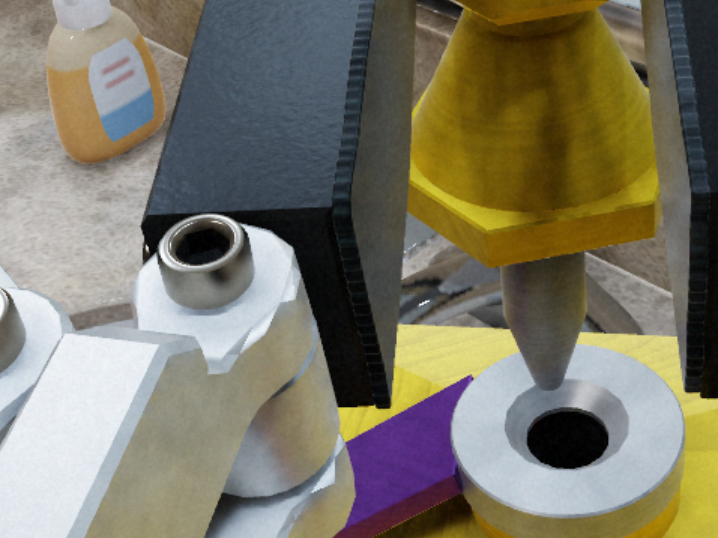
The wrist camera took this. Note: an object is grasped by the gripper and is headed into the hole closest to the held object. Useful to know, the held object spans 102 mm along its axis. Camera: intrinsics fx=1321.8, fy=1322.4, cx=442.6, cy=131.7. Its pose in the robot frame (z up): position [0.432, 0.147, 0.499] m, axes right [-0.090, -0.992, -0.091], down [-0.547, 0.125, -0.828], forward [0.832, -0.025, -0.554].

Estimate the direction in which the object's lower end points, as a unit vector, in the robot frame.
[0.02, 0.00, -1.00]
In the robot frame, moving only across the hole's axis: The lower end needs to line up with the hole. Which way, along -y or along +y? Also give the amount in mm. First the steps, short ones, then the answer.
Move right ≈ 1.9 mm, along [-0.12, -0.99, 0.00]
Move farther from the camera ≈ -0.2 mm, along [0.99, -0.12, 0.00]
y: 1.9 × -0.99 + -0.2 × -0.12 = -1.9 mm
So: -y, 1.9 mm
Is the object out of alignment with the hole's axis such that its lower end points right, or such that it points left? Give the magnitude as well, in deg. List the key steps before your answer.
Lower end at [548, 380]
50 mm back along its center line: [530, 38]
If it were straight, that would be at [526, 33]
The difference has a component of 3.5 px right
At about 9.64 px/mm, that's 3.5 / 9.64 = 0.4 mm
Its back end leans asin(0.4 / 50) = 0° that way
So: 0°
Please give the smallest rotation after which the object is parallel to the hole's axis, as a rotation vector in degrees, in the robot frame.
[0, 1, 0]
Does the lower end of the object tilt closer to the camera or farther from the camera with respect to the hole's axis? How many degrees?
farther, 1°
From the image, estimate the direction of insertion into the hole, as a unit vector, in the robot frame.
[0.00, 0.00, -1.00]
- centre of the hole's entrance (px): [566, 423]
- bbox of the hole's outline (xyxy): [510, 382, 624, 466]
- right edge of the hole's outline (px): [624, 420]
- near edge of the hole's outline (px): [569, 467]
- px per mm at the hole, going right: 7.8
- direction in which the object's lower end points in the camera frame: [0.08, 0.81, 0.57]
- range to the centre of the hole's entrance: 17.4 cm
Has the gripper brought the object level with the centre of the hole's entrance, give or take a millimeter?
no
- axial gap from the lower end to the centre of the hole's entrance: 7.5 mm
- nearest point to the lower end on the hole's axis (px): [564, 380]
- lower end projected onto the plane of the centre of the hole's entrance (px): [551, 422]
